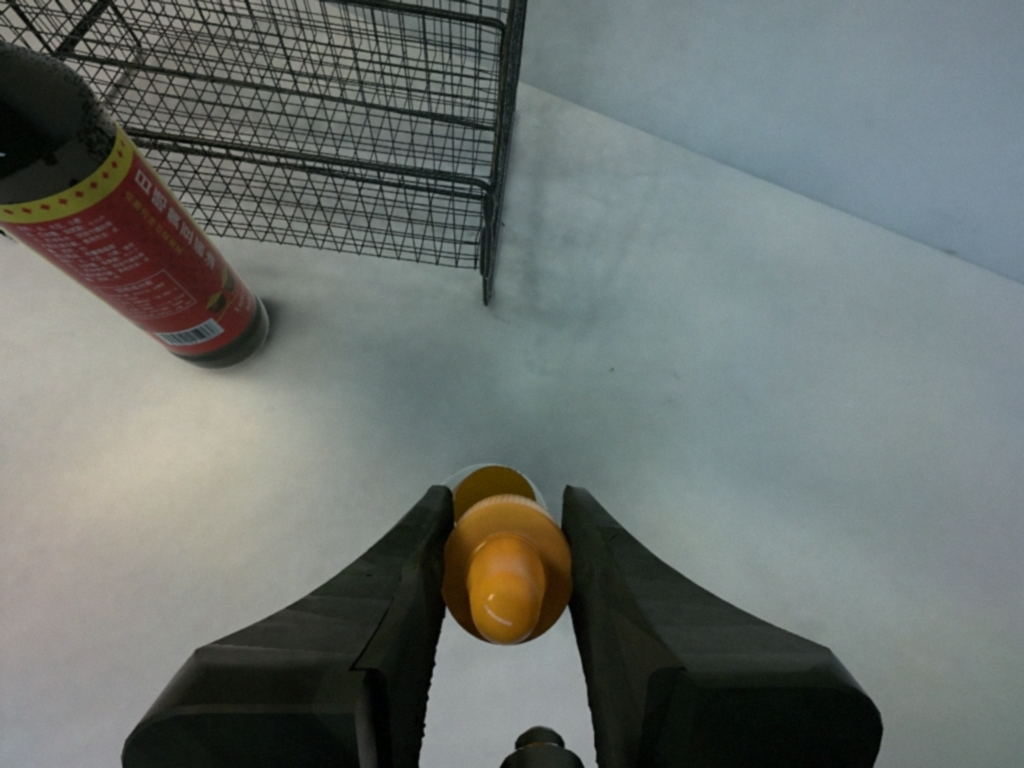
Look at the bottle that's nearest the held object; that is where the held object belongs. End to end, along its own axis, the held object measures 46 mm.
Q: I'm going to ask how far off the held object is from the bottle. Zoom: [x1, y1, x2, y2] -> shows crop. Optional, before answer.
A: [370, 410, 670, 710]
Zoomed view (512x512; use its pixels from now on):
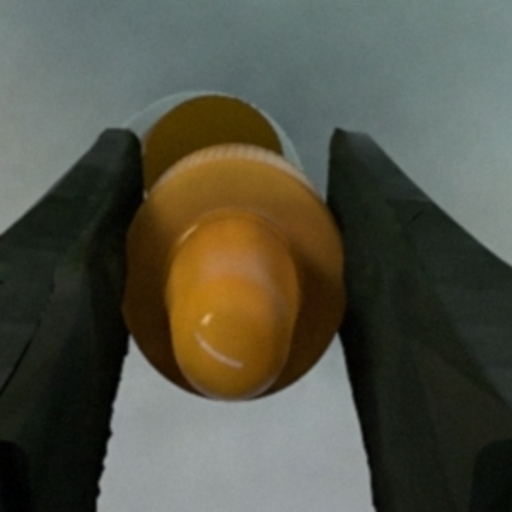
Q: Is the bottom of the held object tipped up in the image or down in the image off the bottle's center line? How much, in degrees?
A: up, 12.7°
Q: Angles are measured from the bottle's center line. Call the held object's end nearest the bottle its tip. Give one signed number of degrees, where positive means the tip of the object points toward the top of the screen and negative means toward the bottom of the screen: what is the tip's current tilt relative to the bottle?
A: 12.7
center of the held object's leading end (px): x=234, y=247
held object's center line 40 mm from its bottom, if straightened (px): x=263, y=237
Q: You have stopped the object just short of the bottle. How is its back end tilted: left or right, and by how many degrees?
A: Left, 4.6°
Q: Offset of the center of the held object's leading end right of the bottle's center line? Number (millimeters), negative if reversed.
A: 2.6
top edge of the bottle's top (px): x=215, y=93
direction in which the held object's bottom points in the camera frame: [0.00, 0.17, 0.99]
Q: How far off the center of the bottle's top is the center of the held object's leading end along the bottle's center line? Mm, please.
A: Unclear from nearly end-on: probably 4 to 18 mm. A side view would help.
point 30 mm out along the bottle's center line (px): x=225, y=138
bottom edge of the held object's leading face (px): x=234, y=356
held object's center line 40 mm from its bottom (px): x=231, y=330
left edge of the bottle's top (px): x=141, y=165
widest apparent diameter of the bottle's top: 148 px
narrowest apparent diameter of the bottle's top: 142 px
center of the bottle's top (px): x=214, y=165
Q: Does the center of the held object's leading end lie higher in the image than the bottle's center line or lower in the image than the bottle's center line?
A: lower
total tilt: 13.5°
